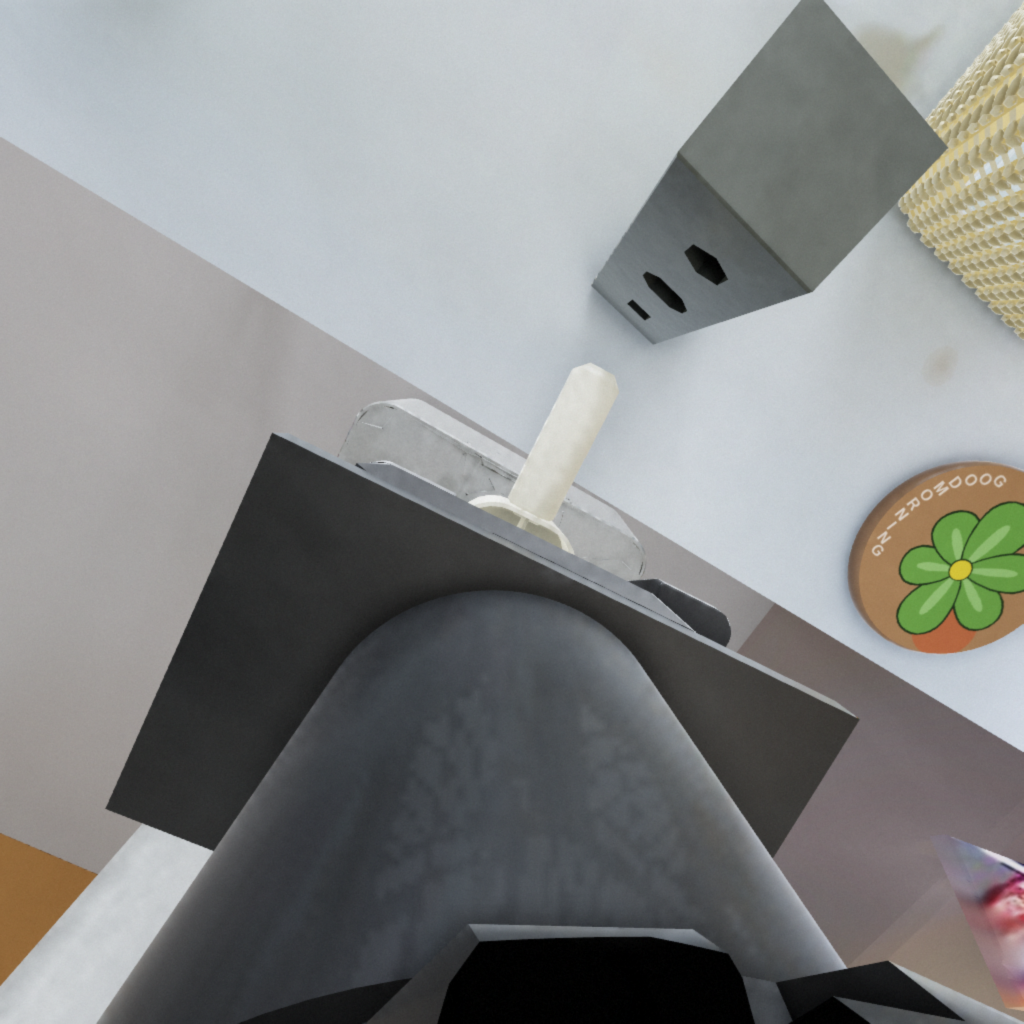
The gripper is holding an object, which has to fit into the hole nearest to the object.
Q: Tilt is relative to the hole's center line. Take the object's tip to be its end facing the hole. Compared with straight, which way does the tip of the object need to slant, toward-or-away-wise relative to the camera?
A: Toward the camera

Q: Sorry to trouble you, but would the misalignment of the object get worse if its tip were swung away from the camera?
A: Yes

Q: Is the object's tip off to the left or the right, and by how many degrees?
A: The left, 14°

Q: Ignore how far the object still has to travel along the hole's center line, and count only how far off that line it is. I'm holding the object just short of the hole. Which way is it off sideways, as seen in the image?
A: Right.

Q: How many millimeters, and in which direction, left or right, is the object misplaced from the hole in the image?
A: 0.7 mm, right

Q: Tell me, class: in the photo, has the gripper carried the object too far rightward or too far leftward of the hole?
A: It has carried it too far rightward.
